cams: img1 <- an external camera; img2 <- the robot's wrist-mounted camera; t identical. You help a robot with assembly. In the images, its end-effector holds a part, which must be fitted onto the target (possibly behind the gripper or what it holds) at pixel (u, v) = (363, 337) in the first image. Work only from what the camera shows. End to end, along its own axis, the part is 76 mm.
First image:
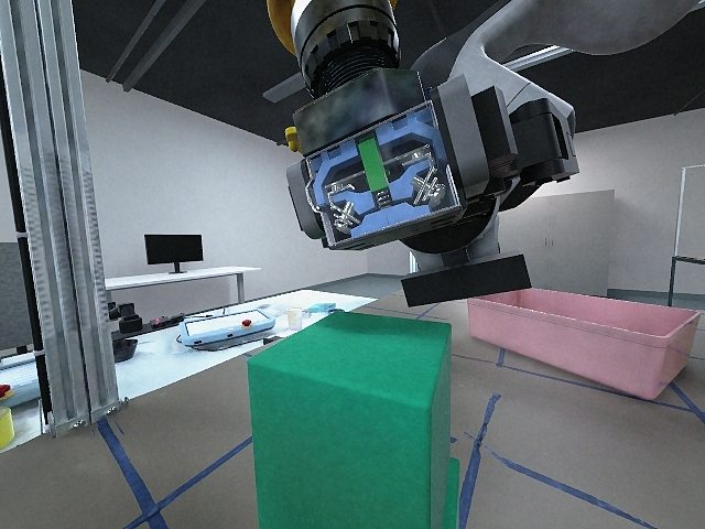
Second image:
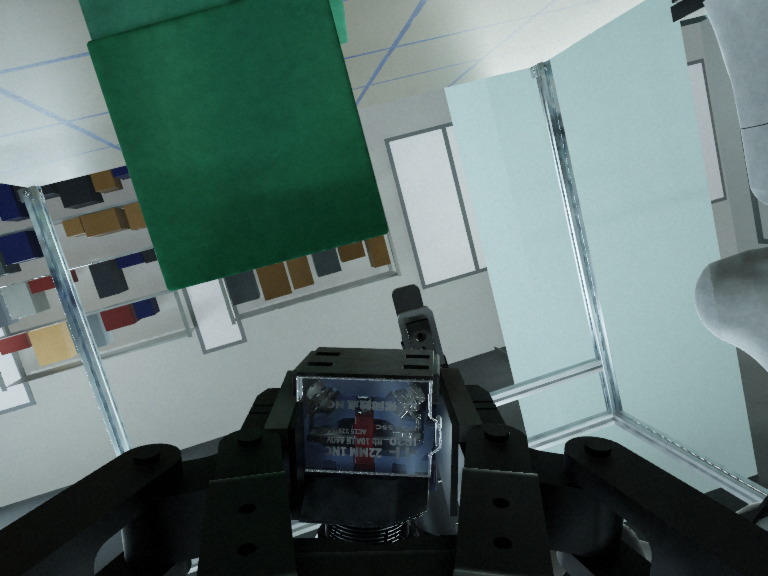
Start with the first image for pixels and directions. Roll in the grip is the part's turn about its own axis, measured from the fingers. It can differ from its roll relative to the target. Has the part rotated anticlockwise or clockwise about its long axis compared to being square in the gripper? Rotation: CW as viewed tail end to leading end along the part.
anticlockwise
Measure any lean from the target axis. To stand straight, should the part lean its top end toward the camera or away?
toward
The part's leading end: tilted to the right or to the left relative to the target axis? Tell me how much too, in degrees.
14° right
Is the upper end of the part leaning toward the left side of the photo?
Yes
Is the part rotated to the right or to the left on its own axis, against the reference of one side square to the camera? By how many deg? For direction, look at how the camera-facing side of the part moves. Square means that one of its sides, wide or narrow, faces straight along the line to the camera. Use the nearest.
8° left
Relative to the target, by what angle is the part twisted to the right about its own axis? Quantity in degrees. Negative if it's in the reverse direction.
7
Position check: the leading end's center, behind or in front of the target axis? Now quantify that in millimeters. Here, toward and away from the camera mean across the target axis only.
3 mm in front
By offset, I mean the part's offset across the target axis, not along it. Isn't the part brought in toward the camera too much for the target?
Yes
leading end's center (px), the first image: (398, 235)
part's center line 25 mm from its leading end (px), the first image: (376, 151)
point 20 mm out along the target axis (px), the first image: (362, 273)
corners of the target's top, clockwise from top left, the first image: (243, 358), (336, 309), (452, 322), (431, 406)
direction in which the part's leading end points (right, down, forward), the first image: [0.25, 0.97, -0.04]
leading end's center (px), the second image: (370, 360)
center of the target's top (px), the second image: (293, 252)
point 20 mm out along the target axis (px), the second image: (316, 329)
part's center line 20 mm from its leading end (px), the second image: (369, 435)
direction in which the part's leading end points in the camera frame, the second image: [0.01, -0.99, -0.13]
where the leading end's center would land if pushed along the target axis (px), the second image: (336, 241)
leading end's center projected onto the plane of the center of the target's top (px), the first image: (399, 342)
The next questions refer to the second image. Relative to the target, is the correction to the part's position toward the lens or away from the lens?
Away from the lens
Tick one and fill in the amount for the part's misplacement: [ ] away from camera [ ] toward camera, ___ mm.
Toward camera, 2 mm
